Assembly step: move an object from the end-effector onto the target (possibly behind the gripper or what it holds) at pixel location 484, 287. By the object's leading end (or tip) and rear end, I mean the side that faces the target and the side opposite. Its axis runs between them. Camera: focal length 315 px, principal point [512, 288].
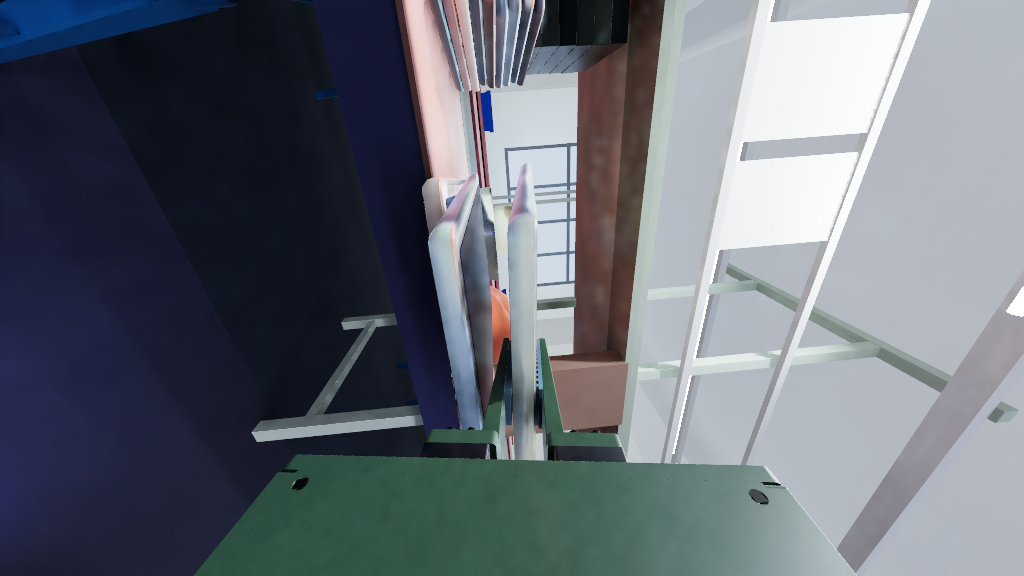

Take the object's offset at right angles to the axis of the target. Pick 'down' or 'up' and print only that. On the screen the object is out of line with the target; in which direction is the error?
up

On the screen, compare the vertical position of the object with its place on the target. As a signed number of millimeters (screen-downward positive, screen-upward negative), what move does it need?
+2 mm

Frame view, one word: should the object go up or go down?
down

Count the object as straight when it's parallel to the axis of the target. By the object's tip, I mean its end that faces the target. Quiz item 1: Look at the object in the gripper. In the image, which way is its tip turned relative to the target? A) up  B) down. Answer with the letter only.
A

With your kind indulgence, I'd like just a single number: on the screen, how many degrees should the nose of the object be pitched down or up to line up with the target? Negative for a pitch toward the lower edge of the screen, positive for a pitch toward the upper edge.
-5°

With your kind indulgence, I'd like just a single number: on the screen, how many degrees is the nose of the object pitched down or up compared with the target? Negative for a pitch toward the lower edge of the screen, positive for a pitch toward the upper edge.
+5°

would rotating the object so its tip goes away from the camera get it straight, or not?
no

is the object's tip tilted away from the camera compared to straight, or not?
yes

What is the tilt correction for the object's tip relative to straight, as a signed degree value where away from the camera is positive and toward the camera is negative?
-5°
